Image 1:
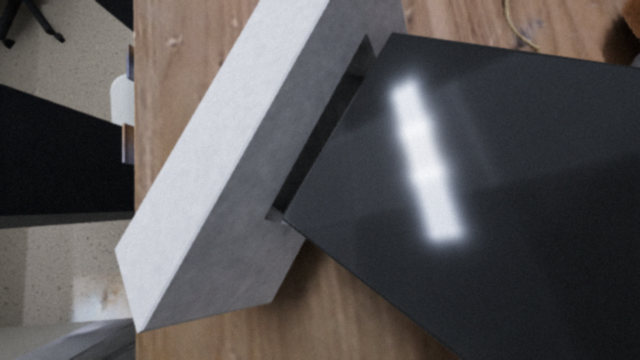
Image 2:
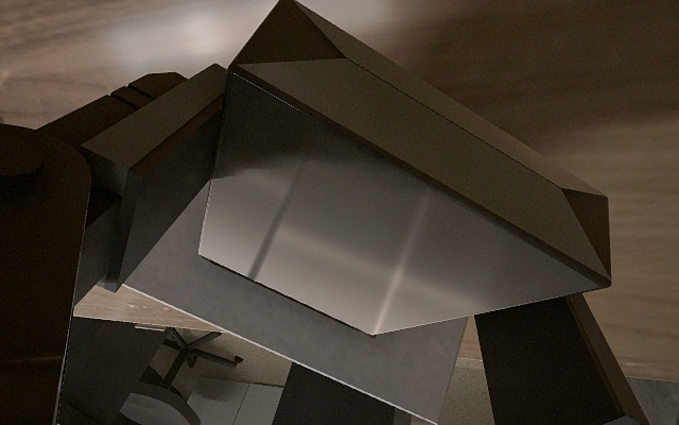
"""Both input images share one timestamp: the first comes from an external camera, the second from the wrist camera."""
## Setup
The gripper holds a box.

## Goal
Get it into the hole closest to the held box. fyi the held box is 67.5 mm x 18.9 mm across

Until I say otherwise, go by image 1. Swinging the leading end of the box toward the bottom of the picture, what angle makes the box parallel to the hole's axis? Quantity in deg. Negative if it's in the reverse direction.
6

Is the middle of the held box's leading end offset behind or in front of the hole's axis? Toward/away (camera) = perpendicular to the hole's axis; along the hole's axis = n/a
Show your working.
Leading end at (342,135), hole at (331,139)
Gap along the axis ≈ 5.0 mm
Pushed straight in, it lands at (331,132)
Its miss has a component of 2.2 px toward the viewer
Scale that way ≈ 1.66 px/mm
Offset = 2.2 / 1.66 = 1.3 mm
Answer: In front

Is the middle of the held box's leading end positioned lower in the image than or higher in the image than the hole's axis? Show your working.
Leading end at (342,135), hole at (331,139)
Gap along the axis ≈ 5.0 mm
Pushed straight in, it lands at (331,132)
Its miss has a component of 6.4 px toward the top of the picture
Scale that way ≈ 2.79 px/mm
Offset = 6.4 / 2.79 = 2.3 mm
Answer: Higher

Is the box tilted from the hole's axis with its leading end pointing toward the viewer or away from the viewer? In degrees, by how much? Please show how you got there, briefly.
If it were straight, the box would be seen about 55° from end-on
It's seen about 63° from end-on
Its rear end leans 63 - 55 = 8° away from the viewer, so its leading end points toward the viewer
Answer: 8° toward

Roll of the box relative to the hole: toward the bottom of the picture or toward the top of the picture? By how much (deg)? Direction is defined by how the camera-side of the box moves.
1° down
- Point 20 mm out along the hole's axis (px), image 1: (380,155)
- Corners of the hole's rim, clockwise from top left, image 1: (366,32), (383,78), (303,228), (263,219)
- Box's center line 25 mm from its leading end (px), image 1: (411,166)
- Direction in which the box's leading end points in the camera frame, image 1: [-0.77, -0.45, 0.45]
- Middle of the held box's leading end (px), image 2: (298,273)
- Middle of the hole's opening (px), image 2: (302,271)
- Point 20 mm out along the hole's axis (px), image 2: (313,264)
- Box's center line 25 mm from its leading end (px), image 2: (321,254)
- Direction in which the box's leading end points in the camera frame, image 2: [-0.37, 0.37, 0.85]
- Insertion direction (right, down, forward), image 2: [-0.26, 0.26, 0.93]
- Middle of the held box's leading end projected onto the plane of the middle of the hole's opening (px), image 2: (296,274)
